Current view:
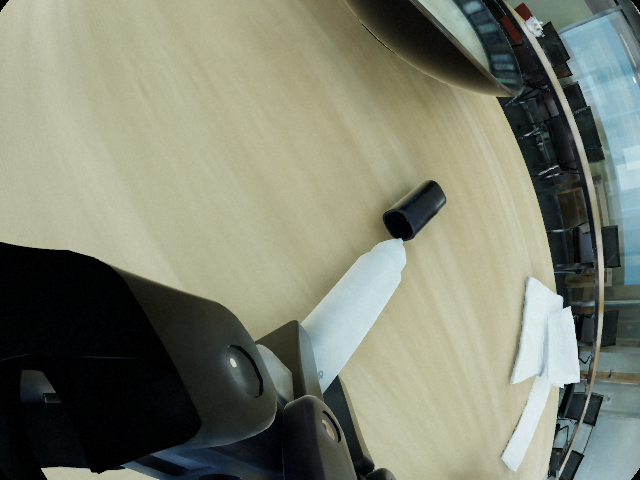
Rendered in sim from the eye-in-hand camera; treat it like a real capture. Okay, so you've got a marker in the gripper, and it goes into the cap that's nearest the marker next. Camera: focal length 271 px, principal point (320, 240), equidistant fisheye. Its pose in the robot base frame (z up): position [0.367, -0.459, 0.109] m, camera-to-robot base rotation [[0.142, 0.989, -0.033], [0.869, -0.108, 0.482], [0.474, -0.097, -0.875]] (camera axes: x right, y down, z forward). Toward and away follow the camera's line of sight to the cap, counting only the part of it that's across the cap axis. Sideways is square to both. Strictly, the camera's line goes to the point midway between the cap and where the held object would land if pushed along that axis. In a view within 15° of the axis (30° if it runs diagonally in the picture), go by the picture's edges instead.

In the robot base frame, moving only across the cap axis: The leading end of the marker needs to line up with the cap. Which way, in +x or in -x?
-x
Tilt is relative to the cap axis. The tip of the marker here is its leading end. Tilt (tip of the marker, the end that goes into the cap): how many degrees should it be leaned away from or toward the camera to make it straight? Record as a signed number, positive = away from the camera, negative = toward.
-14.5°
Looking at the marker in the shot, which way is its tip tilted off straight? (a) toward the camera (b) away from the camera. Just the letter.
b
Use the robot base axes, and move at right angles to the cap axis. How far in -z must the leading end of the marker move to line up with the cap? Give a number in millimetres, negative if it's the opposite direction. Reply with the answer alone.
0
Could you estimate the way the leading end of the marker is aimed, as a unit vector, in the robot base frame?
[-0.43, 0.86, -0.27]
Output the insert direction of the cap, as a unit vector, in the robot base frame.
[-0.44, 0.90, 0.01]
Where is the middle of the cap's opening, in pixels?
(398, 225)
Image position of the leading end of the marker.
(400, 240)
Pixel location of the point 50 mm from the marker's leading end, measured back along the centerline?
(349, 309)
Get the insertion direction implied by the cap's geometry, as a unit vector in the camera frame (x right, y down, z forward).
[0.72, -0.53, 0.44]
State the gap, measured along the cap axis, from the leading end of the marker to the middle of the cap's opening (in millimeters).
4 mm
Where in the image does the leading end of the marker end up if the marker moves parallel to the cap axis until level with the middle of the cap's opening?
(404, 236)
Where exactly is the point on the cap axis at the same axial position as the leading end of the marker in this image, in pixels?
(394, 229)
